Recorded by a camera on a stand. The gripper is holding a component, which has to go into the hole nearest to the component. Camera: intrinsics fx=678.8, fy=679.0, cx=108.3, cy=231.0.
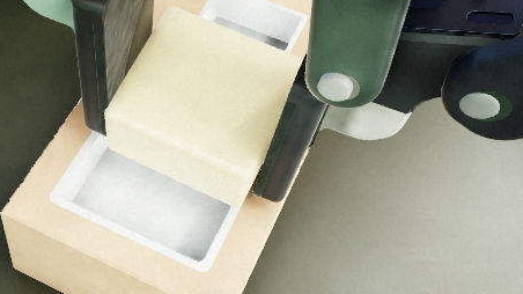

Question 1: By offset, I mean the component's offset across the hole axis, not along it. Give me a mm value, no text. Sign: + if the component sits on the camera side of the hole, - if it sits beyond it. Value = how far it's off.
-12.9
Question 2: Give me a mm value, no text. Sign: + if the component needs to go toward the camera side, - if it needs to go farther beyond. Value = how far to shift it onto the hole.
12.9
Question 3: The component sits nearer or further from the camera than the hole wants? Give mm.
Further, 12.9 mm.
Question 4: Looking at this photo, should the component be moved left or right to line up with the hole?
It should be moved left.
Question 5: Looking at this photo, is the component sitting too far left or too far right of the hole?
It's sitting too far right.
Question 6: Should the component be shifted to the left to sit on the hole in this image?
Yes
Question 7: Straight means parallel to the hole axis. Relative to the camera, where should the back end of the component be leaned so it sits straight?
Away from the camera
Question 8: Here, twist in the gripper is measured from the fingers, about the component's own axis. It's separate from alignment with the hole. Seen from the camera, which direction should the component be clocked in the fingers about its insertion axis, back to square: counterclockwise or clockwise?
counterclockwise
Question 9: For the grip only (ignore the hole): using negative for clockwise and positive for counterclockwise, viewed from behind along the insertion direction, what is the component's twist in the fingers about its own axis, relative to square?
-1.9°
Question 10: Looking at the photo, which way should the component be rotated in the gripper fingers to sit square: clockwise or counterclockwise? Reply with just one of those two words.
counterclockwise
